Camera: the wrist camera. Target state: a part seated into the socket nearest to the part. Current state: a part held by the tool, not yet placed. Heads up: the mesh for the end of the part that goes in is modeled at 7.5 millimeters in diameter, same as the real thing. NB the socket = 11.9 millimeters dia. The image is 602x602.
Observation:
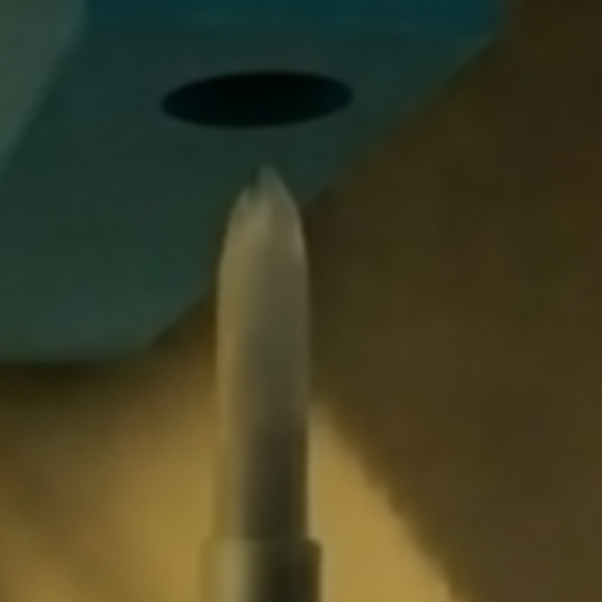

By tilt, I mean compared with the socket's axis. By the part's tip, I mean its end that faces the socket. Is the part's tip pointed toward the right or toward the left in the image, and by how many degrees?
Toward the right, 3.9°
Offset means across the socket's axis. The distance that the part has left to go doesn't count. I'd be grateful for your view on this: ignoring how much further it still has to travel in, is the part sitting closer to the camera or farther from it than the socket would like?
closer
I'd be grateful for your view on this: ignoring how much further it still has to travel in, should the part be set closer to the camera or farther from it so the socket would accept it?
farther
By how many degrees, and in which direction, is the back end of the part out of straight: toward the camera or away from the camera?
4.2°, away from the camera
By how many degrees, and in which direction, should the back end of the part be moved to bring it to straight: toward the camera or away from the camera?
4.2°, toward the camera
